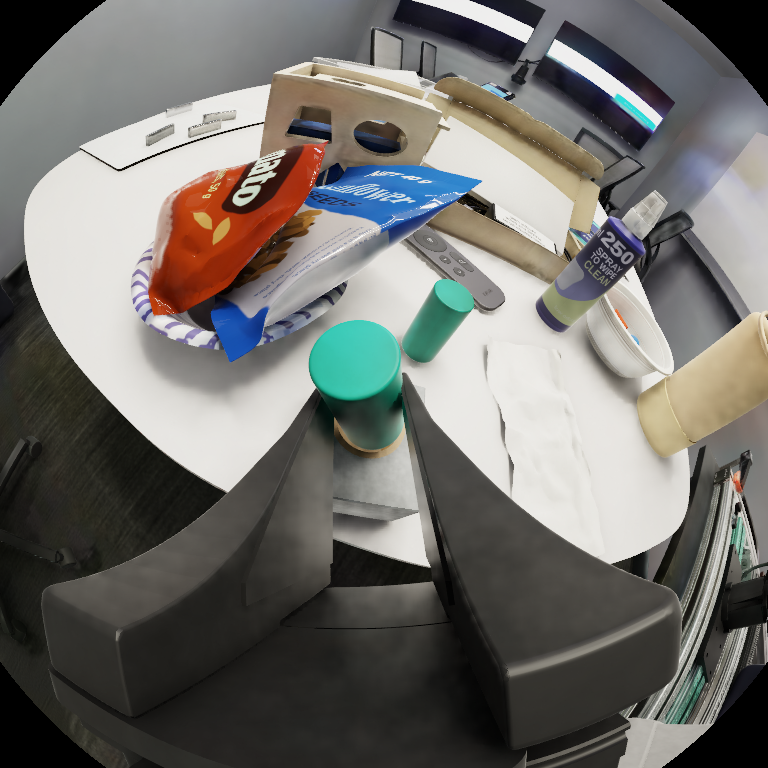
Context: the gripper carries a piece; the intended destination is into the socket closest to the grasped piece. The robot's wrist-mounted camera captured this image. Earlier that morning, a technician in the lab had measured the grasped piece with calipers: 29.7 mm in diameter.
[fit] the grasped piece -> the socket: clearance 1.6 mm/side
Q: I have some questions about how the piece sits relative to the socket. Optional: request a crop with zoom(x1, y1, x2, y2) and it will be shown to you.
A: zoom(290, 290, 530, 530)
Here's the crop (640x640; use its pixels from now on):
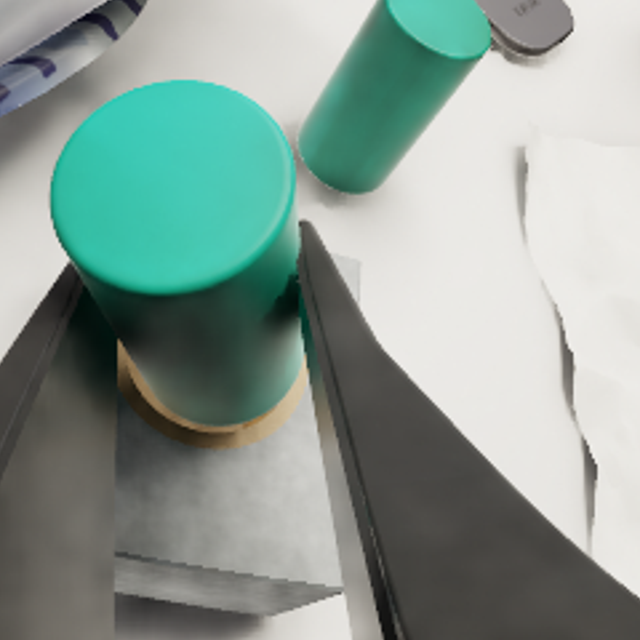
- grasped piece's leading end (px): [222, 347]
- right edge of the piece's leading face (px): [305, 347]
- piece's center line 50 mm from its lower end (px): [179, 216]
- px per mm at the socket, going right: 5.2
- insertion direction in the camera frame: [-0.31, 0.48, 0.82]
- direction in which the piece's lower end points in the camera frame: [0.08, 0.43, 0.90]
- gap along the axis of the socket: 8 mm
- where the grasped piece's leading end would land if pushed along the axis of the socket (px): [210, 363]
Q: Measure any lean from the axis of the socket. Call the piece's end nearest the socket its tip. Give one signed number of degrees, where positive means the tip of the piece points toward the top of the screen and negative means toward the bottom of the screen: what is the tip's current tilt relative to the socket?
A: 5
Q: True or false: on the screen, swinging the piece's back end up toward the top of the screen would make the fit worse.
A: False
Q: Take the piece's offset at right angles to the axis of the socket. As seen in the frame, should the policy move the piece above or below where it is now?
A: Above
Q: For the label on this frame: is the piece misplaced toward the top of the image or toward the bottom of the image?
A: Bottom
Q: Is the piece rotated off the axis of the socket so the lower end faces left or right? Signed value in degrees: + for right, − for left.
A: 22
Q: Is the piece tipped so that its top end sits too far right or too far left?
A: left
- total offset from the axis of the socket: 3 mm
